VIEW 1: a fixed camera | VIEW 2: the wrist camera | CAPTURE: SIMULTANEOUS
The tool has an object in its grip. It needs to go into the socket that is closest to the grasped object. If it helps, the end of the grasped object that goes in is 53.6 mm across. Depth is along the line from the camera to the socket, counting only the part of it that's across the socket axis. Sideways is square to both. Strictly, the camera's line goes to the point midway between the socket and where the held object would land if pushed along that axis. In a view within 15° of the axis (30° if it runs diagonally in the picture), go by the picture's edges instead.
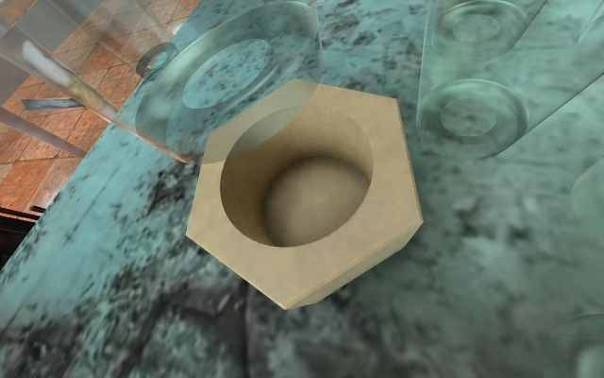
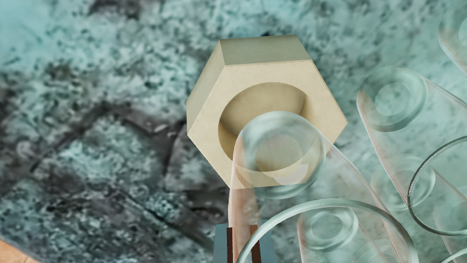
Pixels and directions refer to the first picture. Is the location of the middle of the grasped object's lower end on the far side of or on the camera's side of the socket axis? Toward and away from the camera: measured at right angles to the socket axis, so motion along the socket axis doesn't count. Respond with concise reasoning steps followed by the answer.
The first picture: leading end at (238, 91), socket at (290, 166)
The second picture: leading end at (277, 151), socket at (268, 129)
Let g be the gap along the axis, d the offset away from the first picture's camera, and s the offset to the right in the first picture
s ≈ -0.8 mm
In the first picture it looks 22.9 mm out along the axis: 0.58 g + 0.82 d + 0.01 s = 22.9
In the second picture it looks 12.6 mm out along the axis: 0.51 g - 0.83 d + 0.23 s = 12.6
Solving: g = 32.8 mm, d = 4.7 mm
Answer: far side
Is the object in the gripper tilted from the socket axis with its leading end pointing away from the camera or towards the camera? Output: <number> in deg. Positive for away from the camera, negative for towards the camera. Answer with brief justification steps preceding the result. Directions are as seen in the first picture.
Leading end at (238, 91)
10 mm back along its center line: (212, 53)
If it were straight, that would be at (214, 55)
The difference has a component of 3.5 px away from the camera
At about 2.46 px/mm, that's 3.5 / 2.46 = 1.4 mm
Its tail end leans asin(1.4 / 10) = 8° that way, so its leading end points towards the camera
Answer: -8
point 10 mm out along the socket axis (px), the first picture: (280, 151)
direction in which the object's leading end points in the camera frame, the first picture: [0.35, 0.49, 0.80]
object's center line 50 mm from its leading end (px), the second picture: (295, 198)
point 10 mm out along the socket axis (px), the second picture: (271, 137)
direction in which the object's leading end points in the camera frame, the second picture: [-0.07, -0.36, 0.93]
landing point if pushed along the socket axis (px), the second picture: (267, 121)
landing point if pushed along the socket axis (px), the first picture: (282, 159)
